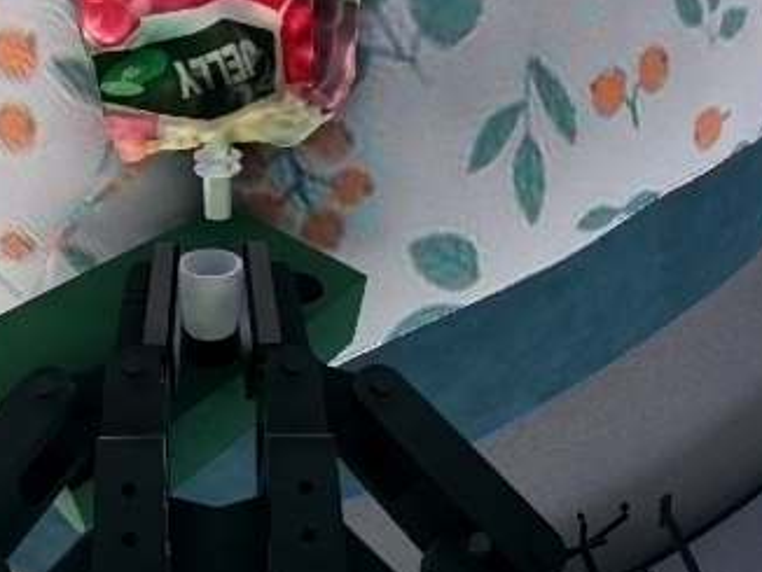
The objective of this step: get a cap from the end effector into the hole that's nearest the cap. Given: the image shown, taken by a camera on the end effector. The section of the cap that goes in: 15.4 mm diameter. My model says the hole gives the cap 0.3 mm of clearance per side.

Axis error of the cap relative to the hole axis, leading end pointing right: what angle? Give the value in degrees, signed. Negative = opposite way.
1
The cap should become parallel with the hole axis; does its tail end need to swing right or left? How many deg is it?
1 deg right
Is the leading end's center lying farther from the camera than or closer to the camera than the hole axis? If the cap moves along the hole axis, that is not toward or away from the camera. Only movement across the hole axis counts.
closer
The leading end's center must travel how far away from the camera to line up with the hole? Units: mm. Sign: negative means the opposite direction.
2.0
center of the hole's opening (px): [210, 347]
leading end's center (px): [210, 327]
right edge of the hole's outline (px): [238, 347]
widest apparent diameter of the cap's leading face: 53 px
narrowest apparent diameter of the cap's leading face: 30 px
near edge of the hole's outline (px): [210, 367]
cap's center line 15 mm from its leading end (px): [210, 279]
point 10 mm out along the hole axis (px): [211, 321]
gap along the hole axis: 9.5 mm
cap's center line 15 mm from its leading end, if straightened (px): [210, 284]
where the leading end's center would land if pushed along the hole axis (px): [210, 352]
